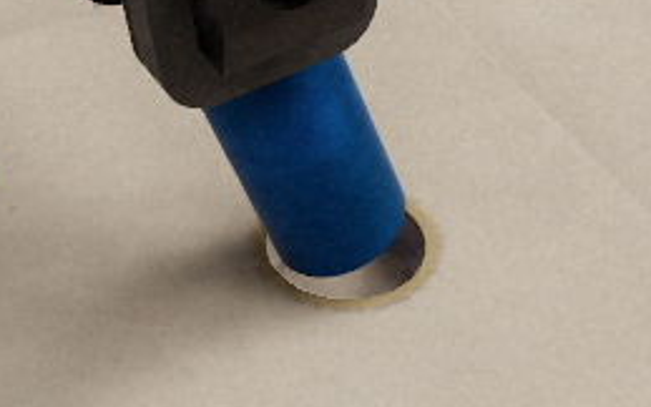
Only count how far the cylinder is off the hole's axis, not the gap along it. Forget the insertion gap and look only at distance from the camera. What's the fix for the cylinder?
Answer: Move it away from the camera.
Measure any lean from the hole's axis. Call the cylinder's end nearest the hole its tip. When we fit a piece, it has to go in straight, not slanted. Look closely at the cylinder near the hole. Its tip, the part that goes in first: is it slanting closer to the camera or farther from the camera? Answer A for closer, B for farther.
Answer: B
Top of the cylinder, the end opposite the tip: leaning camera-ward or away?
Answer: Camera-ward
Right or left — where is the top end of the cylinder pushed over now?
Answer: It is pushed over to the left.
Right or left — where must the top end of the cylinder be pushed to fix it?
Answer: It must be pushed to the right.
